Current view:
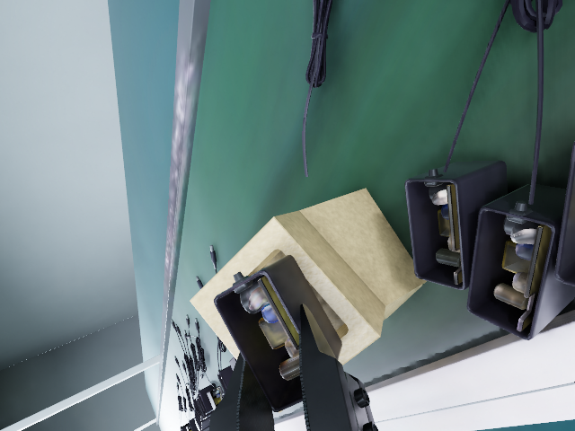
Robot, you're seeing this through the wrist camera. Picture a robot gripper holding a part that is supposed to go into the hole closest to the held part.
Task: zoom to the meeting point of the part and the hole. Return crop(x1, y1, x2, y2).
crop(210, 201, 440, 431)
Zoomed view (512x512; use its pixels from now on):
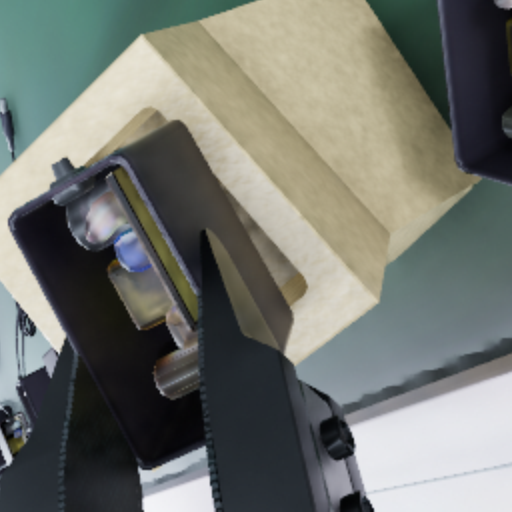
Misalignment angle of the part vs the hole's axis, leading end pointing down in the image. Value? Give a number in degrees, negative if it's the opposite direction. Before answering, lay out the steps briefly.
Leading end at (188, 242)
30 mm back along its center line: (148, 292)
If it were straight, that would be at (139, 298)
The difference has a component of 6.7 px up in the image
At about 5.37 px/mm, that's 6.7 / 5.37 = 1.2 mm
Its rear end leans asin(1.2 / 30) = 2° that way, so its leading end points down in the image
Final answer: +2
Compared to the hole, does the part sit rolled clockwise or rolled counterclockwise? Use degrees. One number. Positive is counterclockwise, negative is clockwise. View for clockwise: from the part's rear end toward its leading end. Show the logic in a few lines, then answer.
Across its leading end, its midline runs from (132, 142) to (246, 345)
Matched to the hole, that would run from (114, 155) to (266, 333)
So it's rolled about 12° clockwise
Final answer: -12
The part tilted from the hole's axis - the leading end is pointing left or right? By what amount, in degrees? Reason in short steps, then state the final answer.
Leading end at (188, 242)
30 mm back along its center line: (148, 292)
If it were straight, that would be at (139, 298)
The difference has a component of 8.3 px right
At about 5.26 px/mm, that's 8.3 / 5.26 = 1.6 mm
Its rear end leans asin(1.6 / 30) = 3° that way, so its leading end points left
Final answer: 3° left
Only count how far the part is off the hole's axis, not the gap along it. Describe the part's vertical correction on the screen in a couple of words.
Move it up
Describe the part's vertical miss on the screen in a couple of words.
Too far down
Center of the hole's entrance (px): (184, 232)
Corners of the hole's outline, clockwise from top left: (66, 181), (150, 100), (313, 288), (217, 363)
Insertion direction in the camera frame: [0.32, -0.08, 0.95]
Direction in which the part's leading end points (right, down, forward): [0.27, -0.04, 0.96]
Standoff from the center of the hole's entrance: 1.3 mm
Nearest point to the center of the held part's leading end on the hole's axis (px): (182, 234)
